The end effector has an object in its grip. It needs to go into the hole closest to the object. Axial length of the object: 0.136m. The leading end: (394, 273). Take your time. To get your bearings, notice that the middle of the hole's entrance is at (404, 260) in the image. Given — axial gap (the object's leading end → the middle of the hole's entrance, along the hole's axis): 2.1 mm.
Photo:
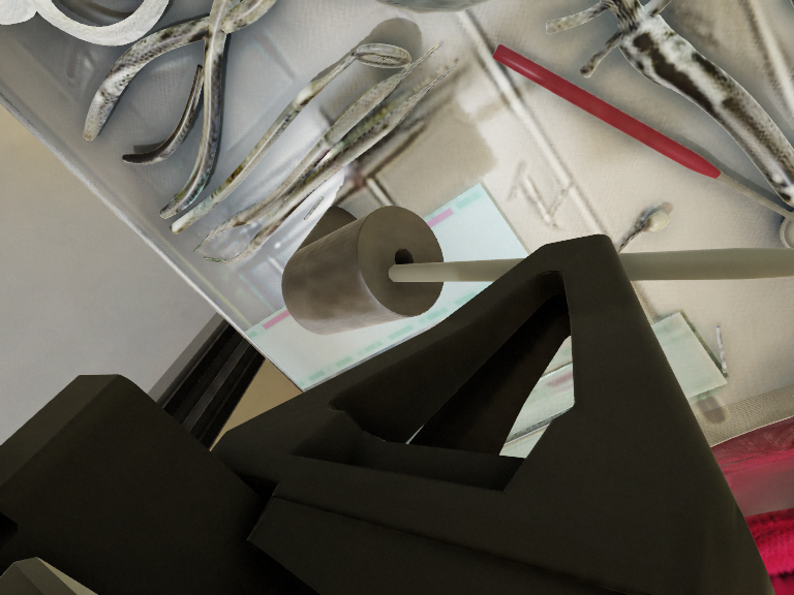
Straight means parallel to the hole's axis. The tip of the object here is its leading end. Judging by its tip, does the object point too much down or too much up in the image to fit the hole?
up
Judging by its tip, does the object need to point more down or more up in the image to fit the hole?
down
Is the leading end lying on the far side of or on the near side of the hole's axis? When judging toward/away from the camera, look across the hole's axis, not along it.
near side
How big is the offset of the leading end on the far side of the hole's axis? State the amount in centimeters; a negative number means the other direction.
-0.77
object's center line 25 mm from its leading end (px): (454, 271)
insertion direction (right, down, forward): [-0.62, 0.17, 0.76]
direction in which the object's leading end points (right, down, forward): [-0.64, -0.02, 0.77]
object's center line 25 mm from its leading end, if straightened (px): (452, 253)
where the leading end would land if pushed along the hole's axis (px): (389, 274)
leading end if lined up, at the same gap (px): (408, 258)
